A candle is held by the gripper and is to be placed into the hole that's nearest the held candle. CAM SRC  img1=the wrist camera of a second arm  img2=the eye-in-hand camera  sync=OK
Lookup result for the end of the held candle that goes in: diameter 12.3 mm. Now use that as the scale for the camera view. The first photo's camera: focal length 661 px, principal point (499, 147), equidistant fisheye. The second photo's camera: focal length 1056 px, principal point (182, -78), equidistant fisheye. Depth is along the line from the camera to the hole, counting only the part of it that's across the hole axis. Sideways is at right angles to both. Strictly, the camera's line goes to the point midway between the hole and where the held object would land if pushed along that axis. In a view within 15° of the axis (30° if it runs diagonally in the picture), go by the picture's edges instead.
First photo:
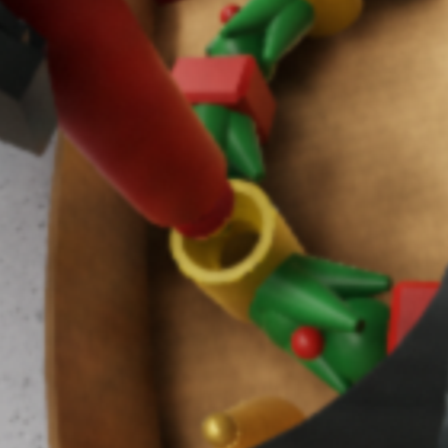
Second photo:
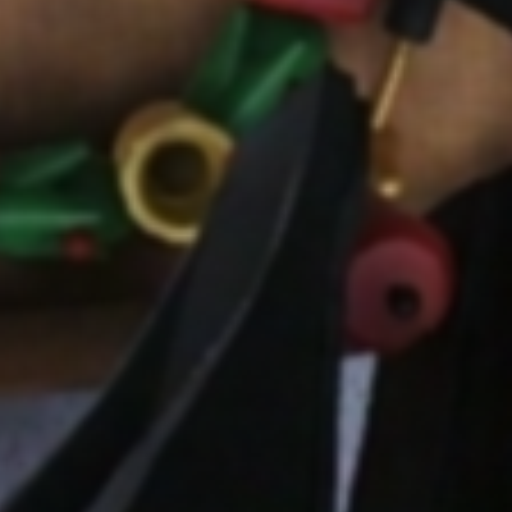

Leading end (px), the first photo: (204, 208)
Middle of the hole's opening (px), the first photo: (221, 229)
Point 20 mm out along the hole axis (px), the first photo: (182, 182)
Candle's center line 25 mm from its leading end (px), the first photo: (137, 127)
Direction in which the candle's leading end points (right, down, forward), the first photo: [0.01, 0.51, 0.86]
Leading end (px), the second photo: (257, 168)
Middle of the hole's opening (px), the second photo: (185, 180)
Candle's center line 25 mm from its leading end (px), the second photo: (292, 200)
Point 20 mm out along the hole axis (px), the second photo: (199, 203)
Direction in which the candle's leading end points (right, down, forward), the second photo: [-0.14, 0.04, 0.99]
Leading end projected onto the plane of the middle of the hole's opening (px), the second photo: (233, 144)
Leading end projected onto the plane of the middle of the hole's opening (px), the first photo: (253, 265)

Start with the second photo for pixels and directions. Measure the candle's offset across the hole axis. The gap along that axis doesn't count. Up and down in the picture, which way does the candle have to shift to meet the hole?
Down

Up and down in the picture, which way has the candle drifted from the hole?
Up

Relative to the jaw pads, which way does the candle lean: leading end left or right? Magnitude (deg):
4.1 degrees right

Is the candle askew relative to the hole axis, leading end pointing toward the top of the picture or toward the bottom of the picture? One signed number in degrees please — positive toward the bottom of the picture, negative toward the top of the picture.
-0.3

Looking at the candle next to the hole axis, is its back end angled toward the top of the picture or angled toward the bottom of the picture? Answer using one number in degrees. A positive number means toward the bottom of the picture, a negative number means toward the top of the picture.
0.3

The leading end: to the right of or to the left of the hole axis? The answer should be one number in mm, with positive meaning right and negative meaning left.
9

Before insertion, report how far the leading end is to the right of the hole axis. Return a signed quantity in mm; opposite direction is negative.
9
